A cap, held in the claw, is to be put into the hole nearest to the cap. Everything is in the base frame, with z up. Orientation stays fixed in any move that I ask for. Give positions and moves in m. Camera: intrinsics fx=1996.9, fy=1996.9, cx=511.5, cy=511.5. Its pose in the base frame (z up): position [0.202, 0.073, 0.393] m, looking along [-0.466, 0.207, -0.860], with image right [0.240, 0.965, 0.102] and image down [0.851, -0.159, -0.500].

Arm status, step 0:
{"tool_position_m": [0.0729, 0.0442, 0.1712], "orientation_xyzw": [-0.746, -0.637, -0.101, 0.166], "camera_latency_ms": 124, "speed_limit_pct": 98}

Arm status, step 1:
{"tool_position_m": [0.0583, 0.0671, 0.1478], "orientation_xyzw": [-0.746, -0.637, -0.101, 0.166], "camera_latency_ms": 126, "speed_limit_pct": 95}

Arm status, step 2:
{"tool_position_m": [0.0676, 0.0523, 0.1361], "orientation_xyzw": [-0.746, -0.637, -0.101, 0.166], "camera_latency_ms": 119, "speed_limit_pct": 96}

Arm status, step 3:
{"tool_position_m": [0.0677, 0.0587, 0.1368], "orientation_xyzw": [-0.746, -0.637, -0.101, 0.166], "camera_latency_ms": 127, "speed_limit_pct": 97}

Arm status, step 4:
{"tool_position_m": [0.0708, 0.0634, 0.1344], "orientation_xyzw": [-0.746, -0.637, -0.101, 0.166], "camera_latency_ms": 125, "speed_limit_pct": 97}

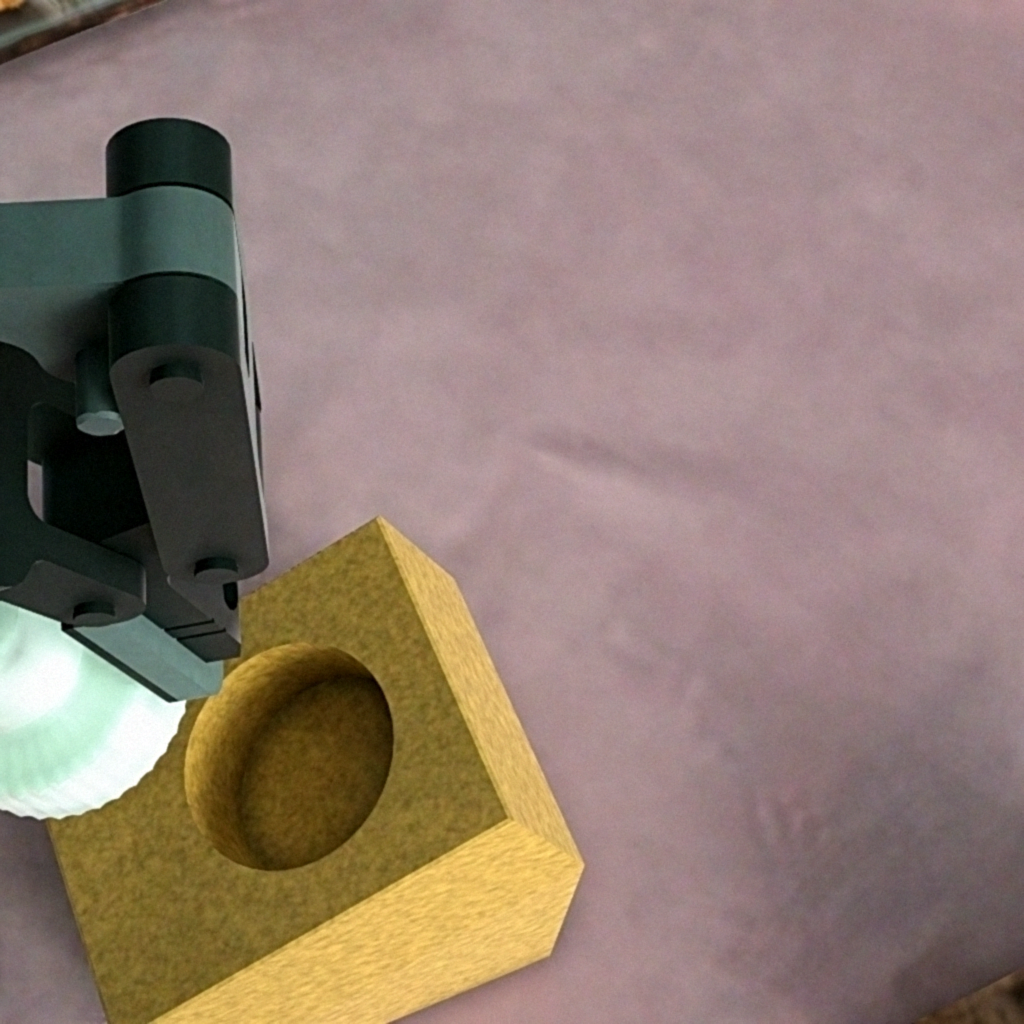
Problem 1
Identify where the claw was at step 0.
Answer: [0.0729, 0.0442, 0.1712]
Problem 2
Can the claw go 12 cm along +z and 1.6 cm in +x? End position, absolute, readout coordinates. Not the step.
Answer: [0.0868, 0.0634, 0.2544]
